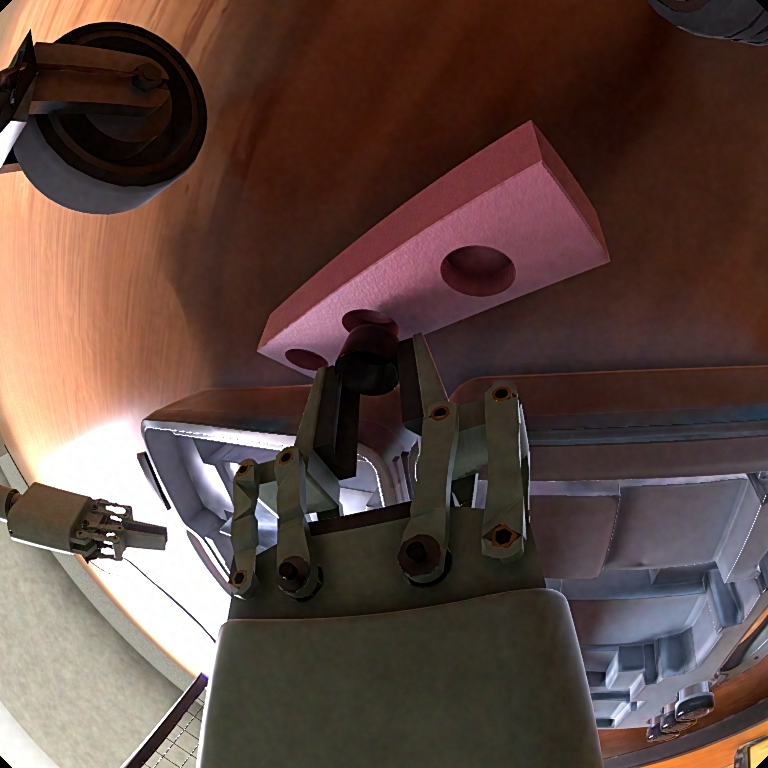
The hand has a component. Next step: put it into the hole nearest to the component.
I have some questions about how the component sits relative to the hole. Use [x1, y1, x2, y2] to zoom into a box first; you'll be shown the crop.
[320, 280, 450, 410]
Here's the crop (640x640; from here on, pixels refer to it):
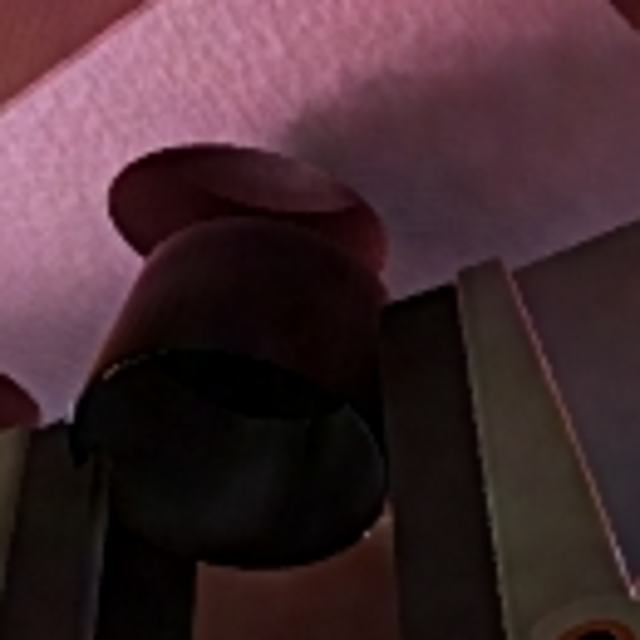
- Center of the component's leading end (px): (268, 313)
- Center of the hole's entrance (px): (247, 229)
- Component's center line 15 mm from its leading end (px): (237, 428)
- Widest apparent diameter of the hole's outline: 287 px
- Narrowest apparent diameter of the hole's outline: 151 px
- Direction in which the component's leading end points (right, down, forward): [0.16, -0.75, 0.64]
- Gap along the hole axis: 11 mm
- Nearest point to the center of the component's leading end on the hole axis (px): (225, 323)
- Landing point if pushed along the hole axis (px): (289, 217)
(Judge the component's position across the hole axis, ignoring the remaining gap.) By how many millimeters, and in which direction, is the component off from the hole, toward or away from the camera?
4 mm toward the camera
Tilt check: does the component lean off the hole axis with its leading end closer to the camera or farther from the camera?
Farther
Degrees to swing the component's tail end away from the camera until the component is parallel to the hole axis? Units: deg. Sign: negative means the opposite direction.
16
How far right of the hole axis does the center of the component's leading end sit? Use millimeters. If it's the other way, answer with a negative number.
4
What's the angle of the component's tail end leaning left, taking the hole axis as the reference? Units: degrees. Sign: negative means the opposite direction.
2
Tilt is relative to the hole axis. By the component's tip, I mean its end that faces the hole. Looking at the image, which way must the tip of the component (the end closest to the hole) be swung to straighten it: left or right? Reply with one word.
left
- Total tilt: 16 degrees
